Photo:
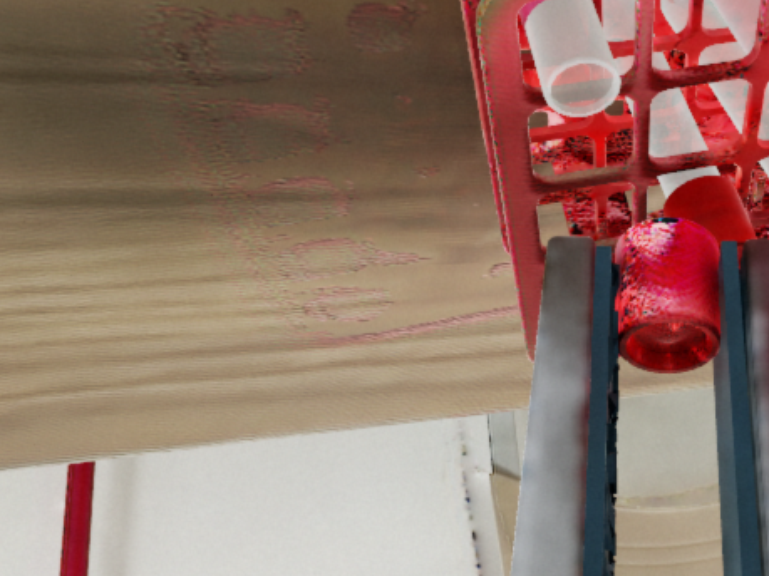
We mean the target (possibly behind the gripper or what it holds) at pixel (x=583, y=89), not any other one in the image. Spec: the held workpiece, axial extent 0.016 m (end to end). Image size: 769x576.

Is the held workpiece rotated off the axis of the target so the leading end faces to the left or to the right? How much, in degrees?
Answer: 13.7° right
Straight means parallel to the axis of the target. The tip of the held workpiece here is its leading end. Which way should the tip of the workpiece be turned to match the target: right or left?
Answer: Left
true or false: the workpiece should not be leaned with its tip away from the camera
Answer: true
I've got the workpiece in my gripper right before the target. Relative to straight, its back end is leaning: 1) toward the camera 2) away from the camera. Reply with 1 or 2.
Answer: 1
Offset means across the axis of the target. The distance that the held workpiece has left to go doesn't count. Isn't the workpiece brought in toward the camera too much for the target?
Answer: No
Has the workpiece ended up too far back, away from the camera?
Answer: Yes
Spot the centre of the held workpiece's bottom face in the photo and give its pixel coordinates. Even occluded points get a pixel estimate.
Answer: [667, 250]
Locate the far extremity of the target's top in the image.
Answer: [592, 116]
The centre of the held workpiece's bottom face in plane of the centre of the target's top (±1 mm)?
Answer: no
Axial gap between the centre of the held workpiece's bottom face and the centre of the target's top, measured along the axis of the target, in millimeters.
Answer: 24 mm
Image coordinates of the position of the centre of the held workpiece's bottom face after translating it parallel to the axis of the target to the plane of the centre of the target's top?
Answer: [626, 129]
